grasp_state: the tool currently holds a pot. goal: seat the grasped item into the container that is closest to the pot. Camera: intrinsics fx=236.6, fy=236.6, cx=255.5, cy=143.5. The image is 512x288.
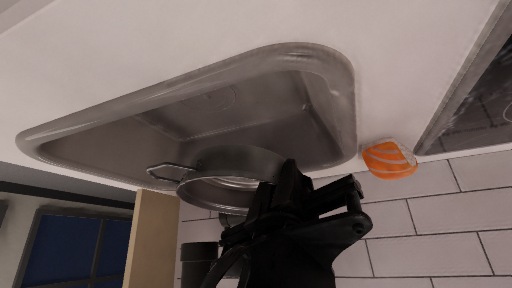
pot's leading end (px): (242, 166)
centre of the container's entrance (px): (207, 159)
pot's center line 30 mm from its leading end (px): (238, 200)
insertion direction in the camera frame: [-0.05, -0.92, 0.40]
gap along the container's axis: 6.6 mm
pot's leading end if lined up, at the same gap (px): (206, 166)
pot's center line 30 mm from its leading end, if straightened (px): (243, 201)
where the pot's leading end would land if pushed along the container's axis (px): (242, 159)

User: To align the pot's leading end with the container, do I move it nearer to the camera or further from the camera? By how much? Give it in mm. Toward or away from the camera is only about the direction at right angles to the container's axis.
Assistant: Can't tell exactly from this view: probably between 5.0 mm nearer and 5.0 mm further. A closer look or another angle would help.

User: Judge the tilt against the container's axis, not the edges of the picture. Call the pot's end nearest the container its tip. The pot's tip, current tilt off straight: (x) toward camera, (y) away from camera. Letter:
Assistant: y

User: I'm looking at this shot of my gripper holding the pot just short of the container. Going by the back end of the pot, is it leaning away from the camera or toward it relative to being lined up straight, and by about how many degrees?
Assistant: Toward the camera, 6°

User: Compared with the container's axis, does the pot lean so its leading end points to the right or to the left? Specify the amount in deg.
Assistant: right, 8 deg

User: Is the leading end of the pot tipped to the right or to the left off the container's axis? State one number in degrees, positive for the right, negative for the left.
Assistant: +8
